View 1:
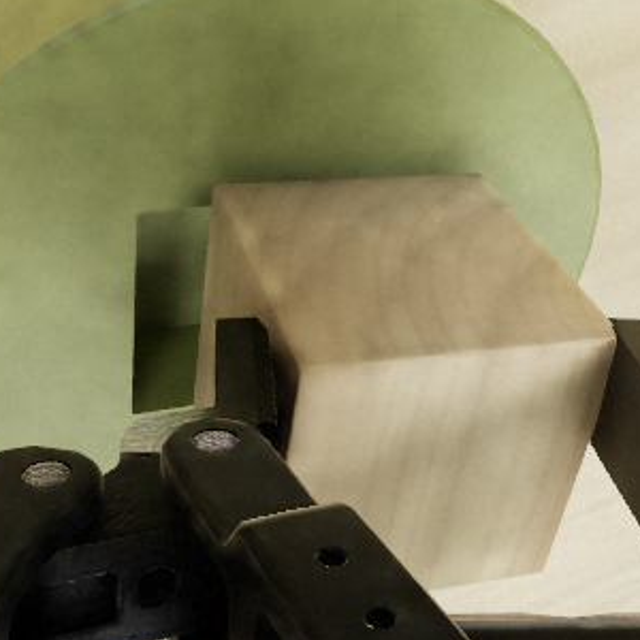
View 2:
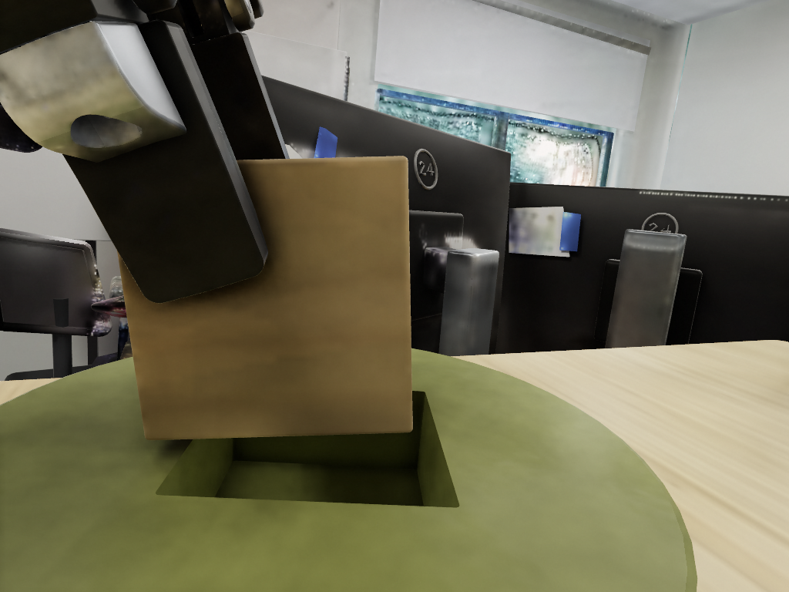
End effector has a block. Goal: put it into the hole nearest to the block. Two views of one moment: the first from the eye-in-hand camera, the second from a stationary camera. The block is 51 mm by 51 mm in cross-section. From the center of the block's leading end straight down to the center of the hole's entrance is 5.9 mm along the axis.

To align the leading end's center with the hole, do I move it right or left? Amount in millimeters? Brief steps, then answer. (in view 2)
Leading end at (301, 385), hole at (323, 430)
Gap along the axis ≈ 5.9 mm
Pushed straight in, it lands at (300, 407)
Its miss has a component of 24.2 px left
Scale that way ≈ 4.36 px/mm
Offset = 24.2 / 4.36 = 5.6 mm
=> right, 5.6 mm
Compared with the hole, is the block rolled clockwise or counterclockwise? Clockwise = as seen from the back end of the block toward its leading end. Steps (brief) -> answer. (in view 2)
Across its leading end, its midline runs from (195, 388) to (407, 381)
Matched to the hole, that would run from (193, 389) to (407, 380)
So it's rolled about 2° clockwise
=> clockwise
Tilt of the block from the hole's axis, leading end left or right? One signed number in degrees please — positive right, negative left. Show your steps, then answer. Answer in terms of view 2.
Leading end at (301, 385)
50 mm back along its center line: (286, 170)
If it were straight, that would be at (312, 171)
The difference has a component of 26.4 px left
At about 4.65 px/mm, that's 26.4 / 4.65 = 5.7 mm
Its back end leans asin(5.7 / 50) = 7° that way, so its leading end points right
=> 7
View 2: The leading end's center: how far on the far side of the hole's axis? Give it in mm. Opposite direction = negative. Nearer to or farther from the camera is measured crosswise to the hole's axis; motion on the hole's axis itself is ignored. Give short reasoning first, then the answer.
View 2: leading end at (301, 385), hole at (323, 430)
View 1: leading end at (332, 294), hole at (265, 305)
Let g be the gap along the axis, d the offset away from view 2's camera, and s the offset to the right in view 2
s ≈ -5.6 mm
In view 2 it looks 10.3 mm out along the axis: 0.89 g + 0.45 d + 0.01 s = 10.3
In view 1 it looks 12.5 mm across the axis (right is positive): 0.96 d - 0.29 s = 12.5
Solving: g = 5.9 mm, d = 11.3 mm
=> 11.3
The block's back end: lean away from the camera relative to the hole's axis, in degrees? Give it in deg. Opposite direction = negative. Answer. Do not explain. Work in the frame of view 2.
0
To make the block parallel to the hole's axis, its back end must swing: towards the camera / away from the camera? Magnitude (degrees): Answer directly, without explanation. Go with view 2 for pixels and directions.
0°
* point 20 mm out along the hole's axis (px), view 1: (296, 378)
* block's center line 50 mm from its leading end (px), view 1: (435, 480)
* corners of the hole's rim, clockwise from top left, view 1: (136, 212), (411, 186), (368, 379), (131, 414)
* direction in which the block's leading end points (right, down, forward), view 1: [-0.28, -0.54, 0.79]
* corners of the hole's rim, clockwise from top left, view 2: (235, 380), (425, 391), (460, 507), (153, 494)
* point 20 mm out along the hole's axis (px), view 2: (328, 343)
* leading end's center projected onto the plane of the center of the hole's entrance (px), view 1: (322, 274)
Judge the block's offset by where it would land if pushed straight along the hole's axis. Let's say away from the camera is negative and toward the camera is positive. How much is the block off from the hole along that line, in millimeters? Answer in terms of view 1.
+1.4 mm
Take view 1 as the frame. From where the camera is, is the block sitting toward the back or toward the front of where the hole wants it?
front
